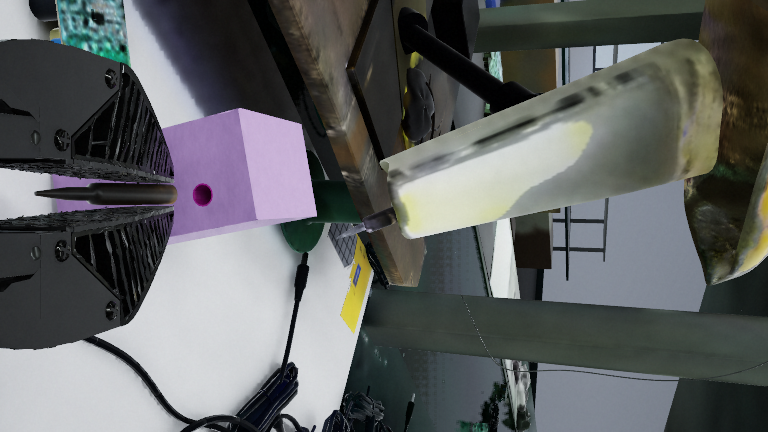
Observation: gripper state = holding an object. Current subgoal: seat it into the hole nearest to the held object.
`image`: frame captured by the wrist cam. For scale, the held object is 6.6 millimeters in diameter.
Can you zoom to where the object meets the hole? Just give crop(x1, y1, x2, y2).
crop(80, 120, 250, 290)
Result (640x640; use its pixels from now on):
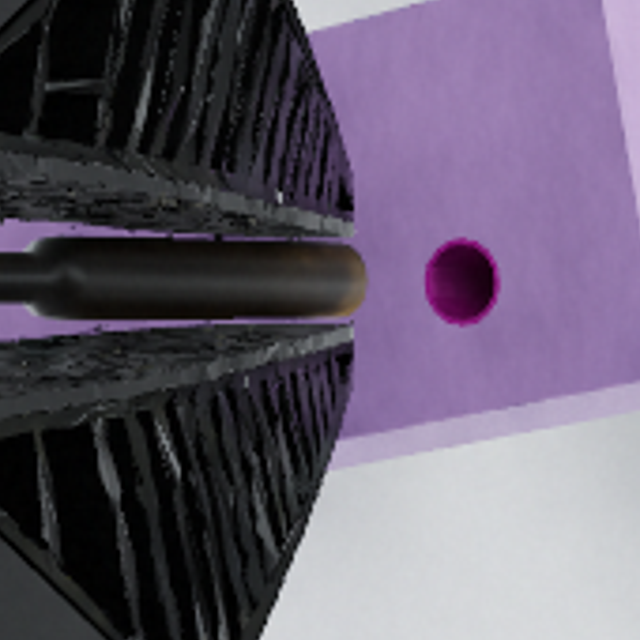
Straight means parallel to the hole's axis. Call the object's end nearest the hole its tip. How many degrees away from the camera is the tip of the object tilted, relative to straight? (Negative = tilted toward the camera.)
-13°
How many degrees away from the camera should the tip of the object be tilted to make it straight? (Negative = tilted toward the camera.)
13°
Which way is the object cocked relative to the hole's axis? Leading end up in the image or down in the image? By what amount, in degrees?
0°
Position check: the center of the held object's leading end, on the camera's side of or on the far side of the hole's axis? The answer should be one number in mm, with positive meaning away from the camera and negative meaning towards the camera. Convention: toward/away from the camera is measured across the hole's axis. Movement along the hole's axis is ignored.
-2.0
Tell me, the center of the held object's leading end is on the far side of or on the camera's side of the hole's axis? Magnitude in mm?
camera's side, 2.0 mm
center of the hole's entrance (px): (462, 282)
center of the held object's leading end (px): (343, 280)
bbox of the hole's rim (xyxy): [429, 243, 495, 320]
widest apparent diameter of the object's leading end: 77 px
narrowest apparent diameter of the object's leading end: 51 px
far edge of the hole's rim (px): (429, 281)
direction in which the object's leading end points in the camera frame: [0.52, -0.02, 0.85]
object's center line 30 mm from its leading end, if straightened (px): (90, 276)
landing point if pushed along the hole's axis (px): (479, 281)
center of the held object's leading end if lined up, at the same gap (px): (324, 280)
